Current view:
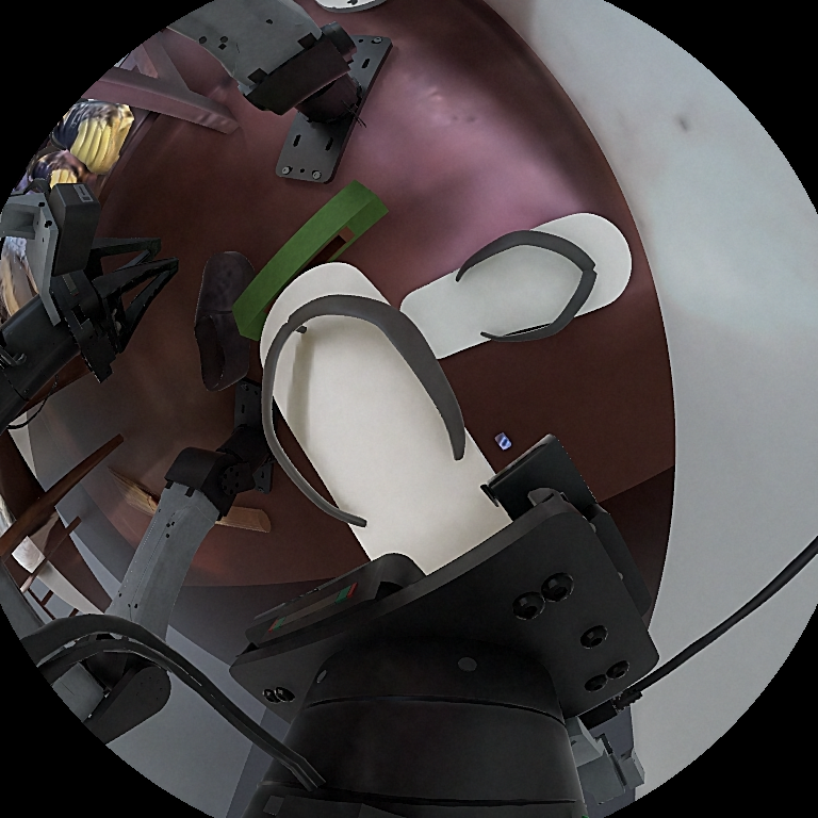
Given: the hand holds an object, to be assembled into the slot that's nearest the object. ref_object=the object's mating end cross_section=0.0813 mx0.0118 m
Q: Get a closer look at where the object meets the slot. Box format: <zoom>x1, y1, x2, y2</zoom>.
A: <zoom>200, 80, 690, 570</zoom>
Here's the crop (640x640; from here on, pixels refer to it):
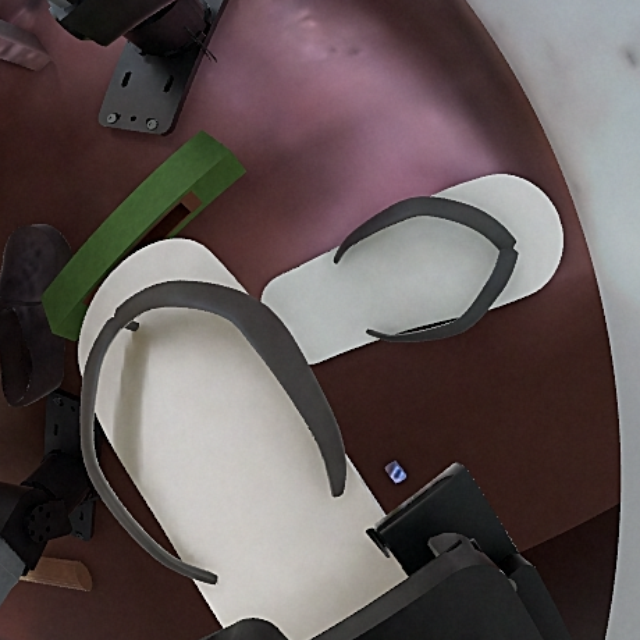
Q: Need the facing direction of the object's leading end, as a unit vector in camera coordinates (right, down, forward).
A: [-0.53, -0.75, 0.40]
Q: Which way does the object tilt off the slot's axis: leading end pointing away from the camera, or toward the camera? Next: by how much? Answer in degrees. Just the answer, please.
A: away, 5°
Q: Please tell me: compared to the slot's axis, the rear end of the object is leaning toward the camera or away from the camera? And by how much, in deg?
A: toward, 5°
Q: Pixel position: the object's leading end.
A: (121, 272)
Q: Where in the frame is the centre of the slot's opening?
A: (139, 251)
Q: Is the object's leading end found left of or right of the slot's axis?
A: left
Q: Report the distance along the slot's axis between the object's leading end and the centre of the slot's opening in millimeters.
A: 7.5 mm
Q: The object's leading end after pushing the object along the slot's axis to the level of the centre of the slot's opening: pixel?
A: (117, 266)
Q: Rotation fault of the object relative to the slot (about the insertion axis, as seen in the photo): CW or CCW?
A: CW
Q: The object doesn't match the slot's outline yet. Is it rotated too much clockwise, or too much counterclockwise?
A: It's rotated too much clockwise.
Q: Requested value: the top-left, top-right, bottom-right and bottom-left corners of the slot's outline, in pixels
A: (180, 201), (191, 212), (104, 299), (91, 293)
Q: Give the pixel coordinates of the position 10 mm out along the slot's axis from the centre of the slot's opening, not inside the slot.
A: (145, 260)
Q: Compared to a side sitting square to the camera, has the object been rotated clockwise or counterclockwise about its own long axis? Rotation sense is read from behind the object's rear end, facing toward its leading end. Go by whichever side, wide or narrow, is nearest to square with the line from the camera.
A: counterclockwise
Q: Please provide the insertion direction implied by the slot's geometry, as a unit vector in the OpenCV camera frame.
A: [-0.53, -0.78, 0.32]
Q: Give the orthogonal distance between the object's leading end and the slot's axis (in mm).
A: 17.0 mm
